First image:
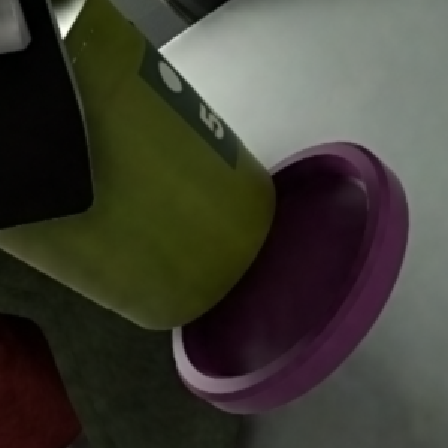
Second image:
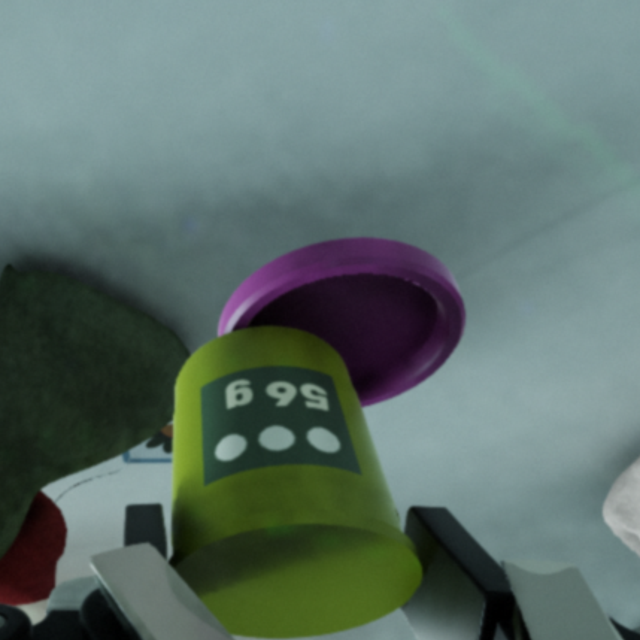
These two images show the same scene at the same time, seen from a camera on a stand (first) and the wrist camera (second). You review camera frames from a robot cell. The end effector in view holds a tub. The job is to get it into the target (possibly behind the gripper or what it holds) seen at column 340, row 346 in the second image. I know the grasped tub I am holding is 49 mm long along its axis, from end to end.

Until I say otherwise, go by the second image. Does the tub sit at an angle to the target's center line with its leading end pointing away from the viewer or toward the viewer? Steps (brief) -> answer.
If it were straight, the tub would be seen about 54° from end-on
It's seen about 51° from end-on
Its back end leans 54 - 51 = 3° toward the viewer, so its leading end points away from the viewer
Final answer: Away
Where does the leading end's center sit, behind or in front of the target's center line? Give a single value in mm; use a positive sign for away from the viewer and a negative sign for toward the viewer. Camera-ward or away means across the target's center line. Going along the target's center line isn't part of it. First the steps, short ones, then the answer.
The second image: leading end at (259, 383), target at (340, 346)
The first image: leading end at (203, 246), target at (268, 260)
Let g be the gap along the axis, d the offset away from the second image's camera, and s the offset to the right in the second image
s ≈ -17.7 mm
In the second image it looks 4.5 mm out along the axis: 0.79 g + 0.61 d + 0.04 s = 4.5
In the first image it looks 4.9 mm across the axis (down is positive): 1.0 d + 0.03 s = 4.9
Solving: g = 2.4 mm, d = 5.4 mm
Final answer: 5.4
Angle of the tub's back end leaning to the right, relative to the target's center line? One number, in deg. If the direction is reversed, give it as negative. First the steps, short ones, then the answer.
Leading end at (259, 383)
30 mm back along its center line: (271, 499)
If it were straight, that would be at (272, 504)
The difference has a component of 0.8 px to the right
At about 5.1 px/mm, that's 0.8 / 5.1 = 0.2 mm
Its back end leans asin(0.2 / 30) = 0° that way
Final answer: 0
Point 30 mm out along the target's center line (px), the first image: (132, 162)
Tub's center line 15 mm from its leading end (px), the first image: (146, 200)
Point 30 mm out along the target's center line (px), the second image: (361, 469)
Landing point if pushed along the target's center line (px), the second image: (259, 374)
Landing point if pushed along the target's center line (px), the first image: (212, 253)
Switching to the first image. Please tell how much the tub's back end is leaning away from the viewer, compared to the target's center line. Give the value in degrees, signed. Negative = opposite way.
0
